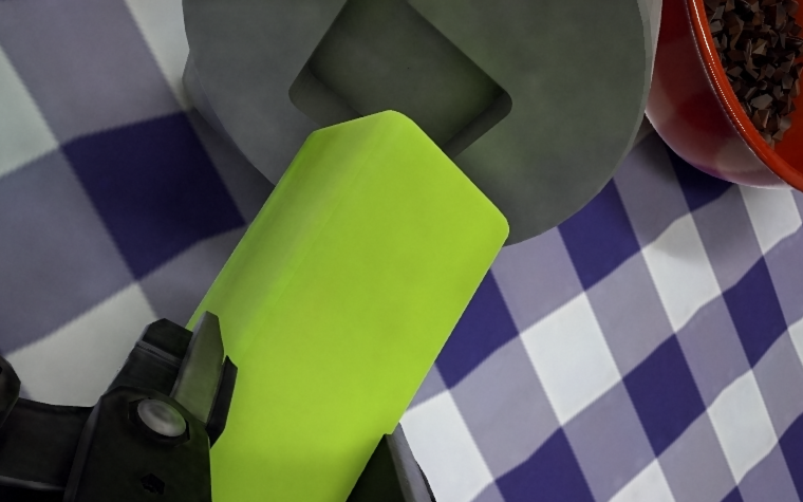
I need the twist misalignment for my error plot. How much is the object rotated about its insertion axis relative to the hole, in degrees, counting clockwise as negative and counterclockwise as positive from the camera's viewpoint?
-12°
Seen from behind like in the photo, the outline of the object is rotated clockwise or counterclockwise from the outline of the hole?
clockwise
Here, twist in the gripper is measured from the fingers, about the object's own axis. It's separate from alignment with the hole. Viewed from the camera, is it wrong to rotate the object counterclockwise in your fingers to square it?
No
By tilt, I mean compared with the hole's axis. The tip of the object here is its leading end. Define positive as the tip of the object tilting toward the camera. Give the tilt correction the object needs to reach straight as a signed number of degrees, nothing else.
-23
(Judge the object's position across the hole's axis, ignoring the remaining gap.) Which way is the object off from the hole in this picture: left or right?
right
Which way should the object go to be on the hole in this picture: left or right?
left
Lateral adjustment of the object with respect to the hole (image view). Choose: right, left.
Left
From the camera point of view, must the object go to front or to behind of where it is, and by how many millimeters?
To front, 2.5 mm
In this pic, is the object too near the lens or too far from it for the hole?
Too far
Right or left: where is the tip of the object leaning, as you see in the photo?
right
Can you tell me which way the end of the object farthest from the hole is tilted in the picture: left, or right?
Left
